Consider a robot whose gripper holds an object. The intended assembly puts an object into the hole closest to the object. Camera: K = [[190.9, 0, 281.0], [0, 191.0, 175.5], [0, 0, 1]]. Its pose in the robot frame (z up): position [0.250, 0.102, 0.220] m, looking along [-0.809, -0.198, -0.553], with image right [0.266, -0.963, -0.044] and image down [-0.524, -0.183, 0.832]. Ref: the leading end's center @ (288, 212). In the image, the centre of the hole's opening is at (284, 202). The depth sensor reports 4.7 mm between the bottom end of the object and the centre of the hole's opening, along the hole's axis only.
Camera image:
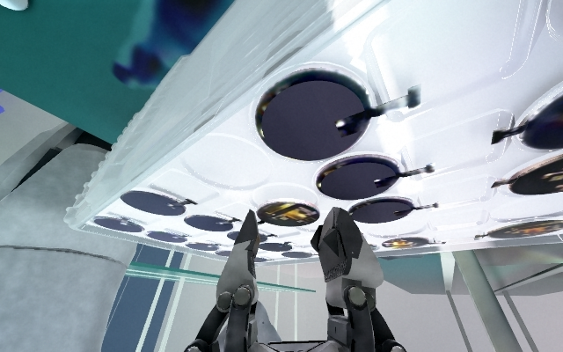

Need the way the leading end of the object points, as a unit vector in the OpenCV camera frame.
[0.04, -0.83, 0.56]

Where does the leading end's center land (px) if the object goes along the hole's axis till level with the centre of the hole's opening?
(288, 206)

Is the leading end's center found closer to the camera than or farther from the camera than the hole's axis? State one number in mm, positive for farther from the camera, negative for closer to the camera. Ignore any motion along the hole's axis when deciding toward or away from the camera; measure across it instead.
6

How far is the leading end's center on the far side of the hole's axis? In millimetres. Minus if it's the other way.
6

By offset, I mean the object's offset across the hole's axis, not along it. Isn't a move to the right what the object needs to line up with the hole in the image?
No

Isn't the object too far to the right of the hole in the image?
Yes

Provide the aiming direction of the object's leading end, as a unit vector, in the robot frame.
[0.00, 0.00, -1.00]

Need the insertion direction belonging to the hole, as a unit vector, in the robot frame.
[0.00, 0.00, -1.00]

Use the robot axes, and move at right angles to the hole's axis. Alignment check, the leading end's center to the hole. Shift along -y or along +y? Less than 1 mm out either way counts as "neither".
+y

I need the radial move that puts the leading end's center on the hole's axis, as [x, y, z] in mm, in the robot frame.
[4.6, 4.4, 0.0]

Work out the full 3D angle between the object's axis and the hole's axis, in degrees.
0°
